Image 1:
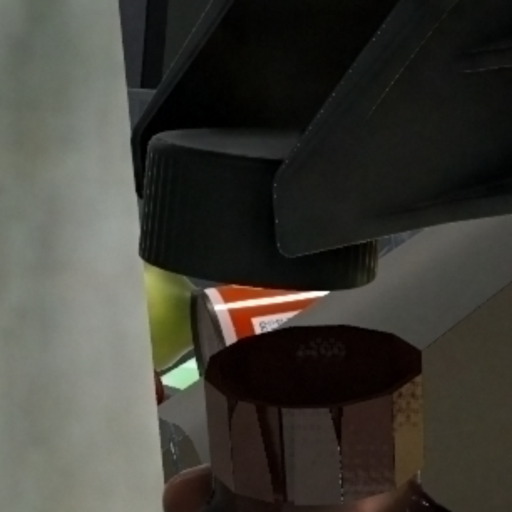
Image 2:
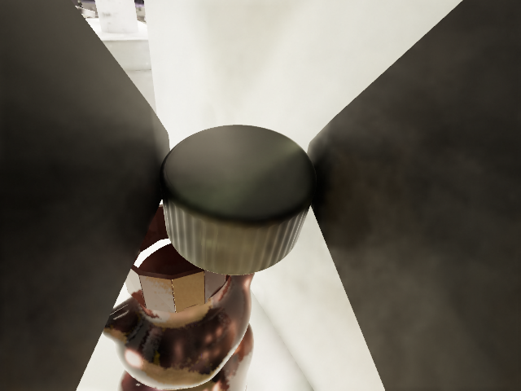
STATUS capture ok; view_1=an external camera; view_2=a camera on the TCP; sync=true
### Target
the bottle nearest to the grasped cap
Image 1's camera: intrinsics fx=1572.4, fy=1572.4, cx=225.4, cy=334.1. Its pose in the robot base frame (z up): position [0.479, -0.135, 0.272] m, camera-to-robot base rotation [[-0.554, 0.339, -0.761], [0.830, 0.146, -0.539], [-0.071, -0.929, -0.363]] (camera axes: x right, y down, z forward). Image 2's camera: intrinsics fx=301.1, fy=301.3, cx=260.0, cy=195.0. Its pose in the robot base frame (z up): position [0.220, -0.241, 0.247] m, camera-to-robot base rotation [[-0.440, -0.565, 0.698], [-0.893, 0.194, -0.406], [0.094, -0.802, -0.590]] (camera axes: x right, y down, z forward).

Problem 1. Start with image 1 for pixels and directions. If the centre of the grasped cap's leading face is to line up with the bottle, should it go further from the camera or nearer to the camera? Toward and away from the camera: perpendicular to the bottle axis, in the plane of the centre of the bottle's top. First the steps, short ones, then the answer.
Image 1: bottom at (255,267), bottle at (313,364)
Image 2: bottom at (235,215), bottle at (175,234)
Let g be the gap along the axis, d the offset away from image 1's camera, and s the offset to the right in image 1
s ≈ -8.1 mm
In image 1 it looks 16.1 mm out along the axis: 0.92 g + 0.38 d + 0.01 s = 16.1
In image 2 it looks 3.4 mm out along the axis: 0.73 g - 0.51 d - 0.47 s = 3.4
Solving: g = 10.8 mm, d = 16.3 mm
Answer: Nearer

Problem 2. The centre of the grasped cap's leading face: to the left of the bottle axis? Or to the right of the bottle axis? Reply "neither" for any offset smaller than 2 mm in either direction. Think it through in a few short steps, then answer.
Bottom at (255,267), bottle at (313,364)
Gap along the axis ≈ 10.7 mm
Pushed straight on, it lands at (260,329)
Its miss has a component of 51.4 px to the left
Scale that way ≈ 6.32 px/mm
Offset = 51.4 / 6.32 = 8.1 mm
Answer: Left

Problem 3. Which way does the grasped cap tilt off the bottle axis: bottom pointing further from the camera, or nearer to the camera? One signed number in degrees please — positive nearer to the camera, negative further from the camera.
7
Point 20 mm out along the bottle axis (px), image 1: (306,240)
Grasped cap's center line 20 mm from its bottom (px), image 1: (267,143)
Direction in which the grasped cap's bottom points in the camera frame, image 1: [-0.09, 0.96, 0.26]
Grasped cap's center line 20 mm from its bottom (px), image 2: (239,162)
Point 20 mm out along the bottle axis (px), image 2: (170,180)
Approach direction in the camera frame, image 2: [-0.09, 0.80, 0.59]
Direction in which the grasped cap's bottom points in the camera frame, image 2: [-0.11, 0.67, 0.73]
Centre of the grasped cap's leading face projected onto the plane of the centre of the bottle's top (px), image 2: (234,241)
